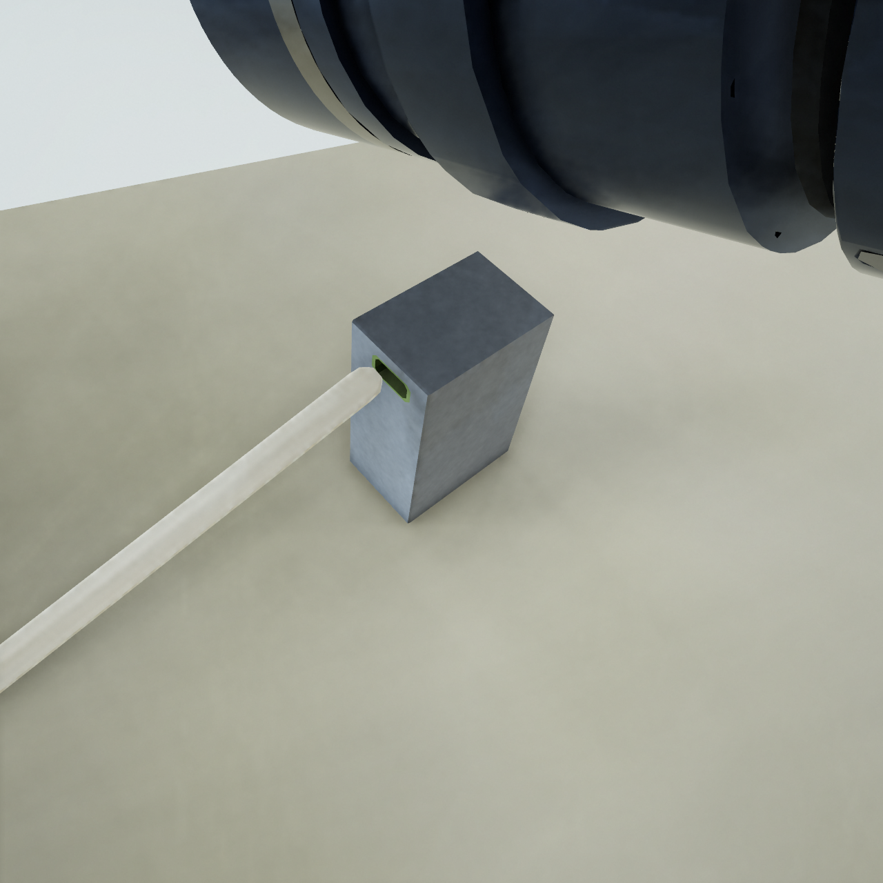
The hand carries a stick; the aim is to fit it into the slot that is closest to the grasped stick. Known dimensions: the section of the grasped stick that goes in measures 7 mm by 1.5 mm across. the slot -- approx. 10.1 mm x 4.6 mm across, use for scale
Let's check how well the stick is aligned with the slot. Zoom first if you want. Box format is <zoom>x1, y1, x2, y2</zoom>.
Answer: <zoom>250, 280, 490, 520</zoom>
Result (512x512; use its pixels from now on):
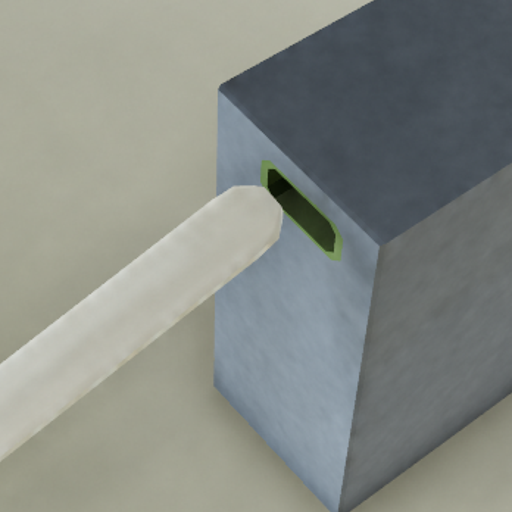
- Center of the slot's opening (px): (300, 210)
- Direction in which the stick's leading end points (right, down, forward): [0.76, -0.62, 0.16]
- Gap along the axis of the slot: 4.3 mm
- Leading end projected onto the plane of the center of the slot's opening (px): (309, 177)

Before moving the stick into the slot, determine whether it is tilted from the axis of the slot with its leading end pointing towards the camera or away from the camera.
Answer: Towards

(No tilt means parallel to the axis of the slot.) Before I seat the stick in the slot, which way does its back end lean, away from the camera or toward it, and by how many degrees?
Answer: Away from the camera, by 15.9 degrees.

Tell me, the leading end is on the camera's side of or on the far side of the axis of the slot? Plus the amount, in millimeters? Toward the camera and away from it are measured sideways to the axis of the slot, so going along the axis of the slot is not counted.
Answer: Camera's side, 5.3 mm

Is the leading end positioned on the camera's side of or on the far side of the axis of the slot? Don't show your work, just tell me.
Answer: Camera's side

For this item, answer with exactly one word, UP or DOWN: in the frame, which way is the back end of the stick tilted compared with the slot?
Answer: DOWN

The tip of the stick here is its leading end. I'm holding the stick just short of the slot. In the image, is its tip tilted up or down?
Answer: Up
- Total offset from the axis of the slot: 5.8 mm
